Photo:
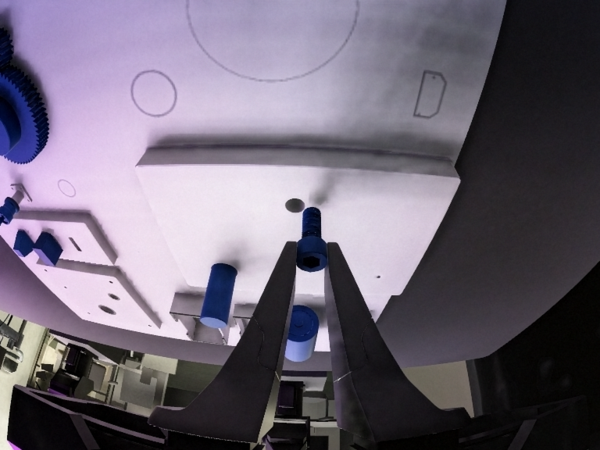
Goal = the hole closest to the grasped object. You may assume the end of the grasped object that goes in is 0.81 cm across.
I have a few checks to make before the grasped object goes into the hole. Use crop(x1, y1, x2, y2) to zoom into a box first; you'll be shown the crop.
crop(280, 170, 380, 270)
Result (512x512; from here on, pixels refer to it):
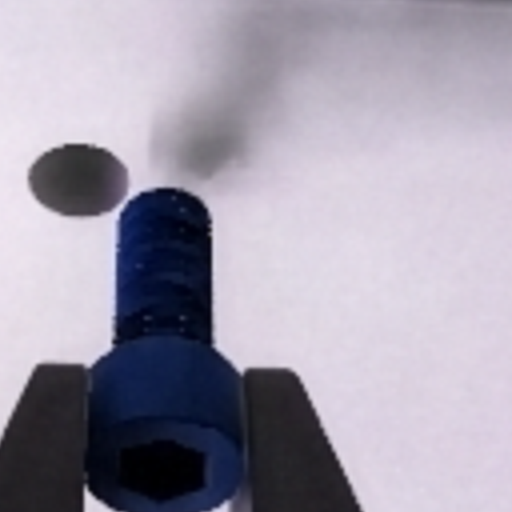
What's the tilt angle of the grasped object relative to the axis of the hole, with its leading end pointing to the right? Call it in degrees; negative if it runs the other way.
0
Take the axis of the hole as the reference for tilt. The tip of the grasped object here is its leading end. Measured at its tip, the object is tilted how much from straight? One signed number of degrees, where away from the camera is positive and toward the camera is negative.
+4°
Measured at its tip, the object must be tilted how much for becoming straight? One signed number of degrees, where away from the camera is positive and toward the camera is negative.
-4°
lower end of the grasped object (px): (164, 218)
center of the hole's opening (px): (79, 182)
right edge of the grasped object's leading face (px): (211, 220)
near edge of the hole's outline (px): (79, 145)
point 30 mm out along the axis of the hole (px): (61, 455)
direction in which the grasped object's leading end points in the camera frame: [0.03, -0.69, 0.73]
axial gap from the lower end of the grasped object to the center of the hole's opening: 4.9 mm
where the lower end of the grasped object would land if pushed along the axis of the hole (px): (164, 180)
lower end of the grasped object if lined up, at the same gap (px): (77, 220)
